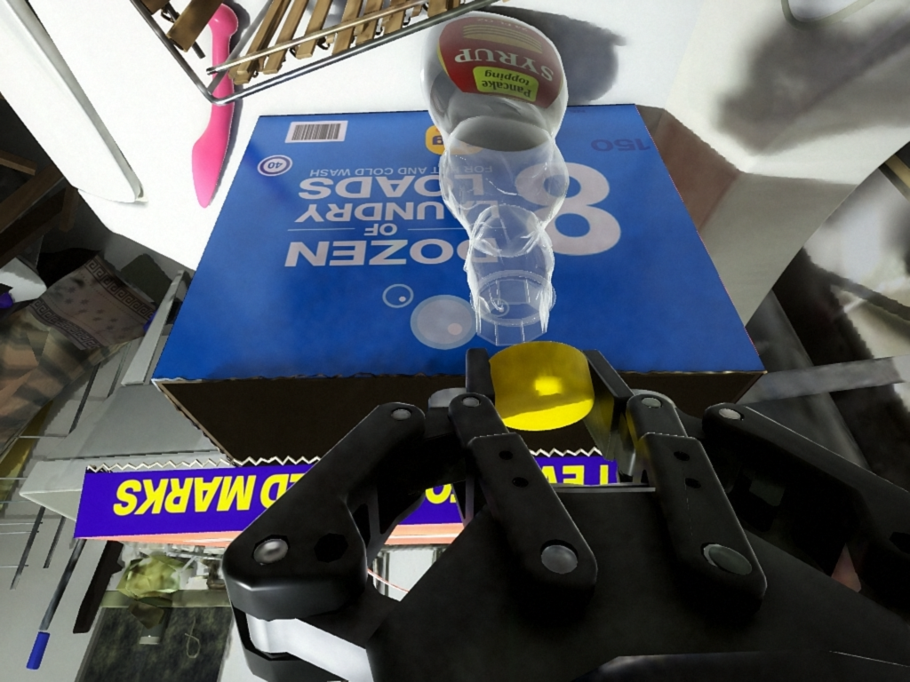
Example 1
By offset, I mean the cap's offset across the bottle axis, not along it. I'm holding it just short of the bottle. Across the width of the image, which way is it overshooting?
To the right.
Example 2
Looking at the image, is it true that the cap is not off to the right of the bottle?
No
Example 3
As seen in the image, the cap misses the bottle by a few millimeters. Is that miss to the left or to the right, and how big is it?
To the right, 6.6 mm
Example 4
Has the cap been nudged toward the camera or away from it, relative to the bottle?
Toward it
